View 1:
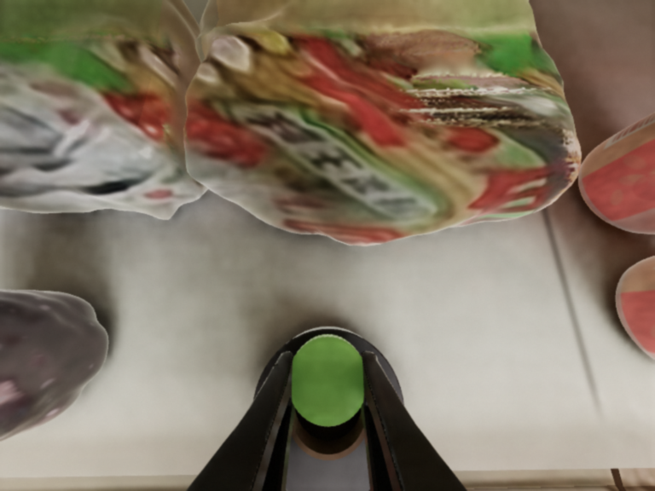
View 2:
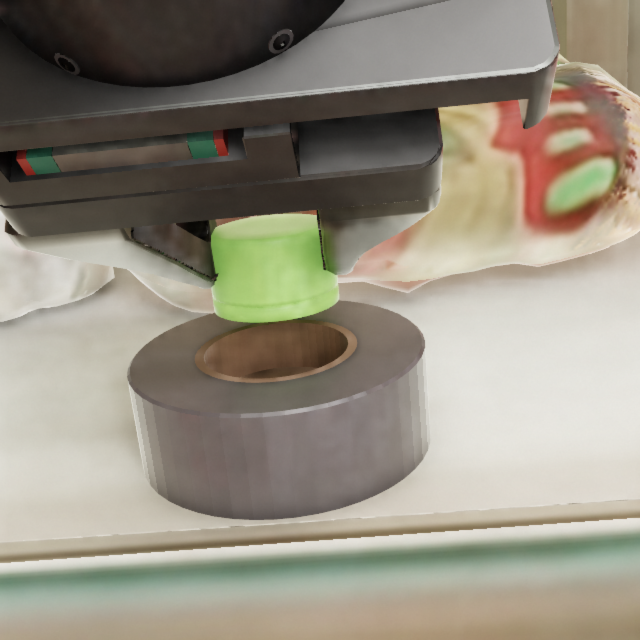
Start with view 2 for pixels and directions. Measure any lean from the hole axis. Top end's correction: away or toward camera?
toward

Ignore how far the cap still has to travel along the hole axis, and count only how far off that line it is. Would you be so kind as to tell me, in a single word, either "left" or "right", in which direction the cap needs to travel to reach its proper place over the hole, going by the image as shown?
left

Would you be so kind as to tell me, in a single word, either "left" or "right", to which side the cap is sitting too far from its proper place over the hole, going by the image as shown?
right

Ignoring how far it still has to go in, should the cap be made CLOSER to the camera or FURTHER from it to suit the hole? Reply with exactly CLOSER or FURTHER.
CLOSER
